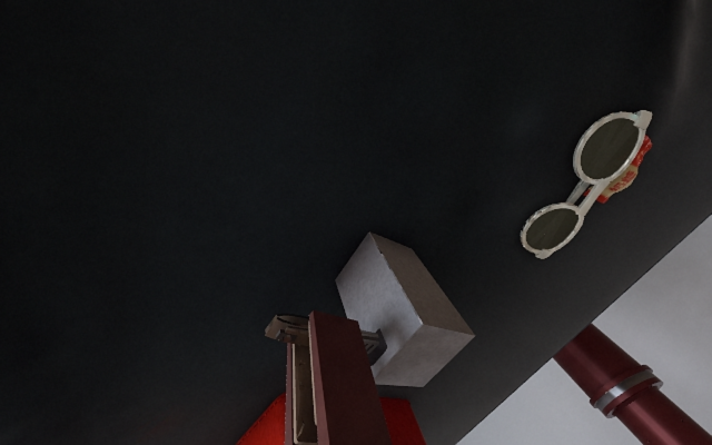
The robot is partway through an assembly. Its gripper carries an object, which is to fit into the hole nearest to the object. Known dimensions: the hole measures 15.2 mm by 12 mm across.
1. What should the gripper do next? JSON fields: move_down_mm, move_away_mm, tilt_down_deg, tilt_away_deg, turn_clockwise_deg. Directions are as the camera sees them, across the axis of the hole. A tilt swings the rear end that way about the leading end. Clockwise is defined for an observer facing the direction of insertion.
{"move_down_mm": 1.6, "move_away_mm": 1.6, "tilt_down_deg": 0, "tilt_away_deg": 0, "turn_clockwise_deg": -6}
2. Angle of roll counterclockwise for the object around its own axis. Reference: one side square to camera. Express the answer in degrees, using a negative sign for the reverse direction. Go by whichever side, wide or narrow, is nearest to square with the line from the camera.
+36
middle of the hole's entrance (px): (375, 347)
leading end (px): (374, 343)
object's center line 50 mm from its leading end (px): (280, 329)
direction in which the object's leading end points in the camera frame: [0.80, 0.33, 0.50]
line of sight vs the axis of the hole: 50°
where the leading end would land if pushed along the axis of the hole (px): (377, 344)
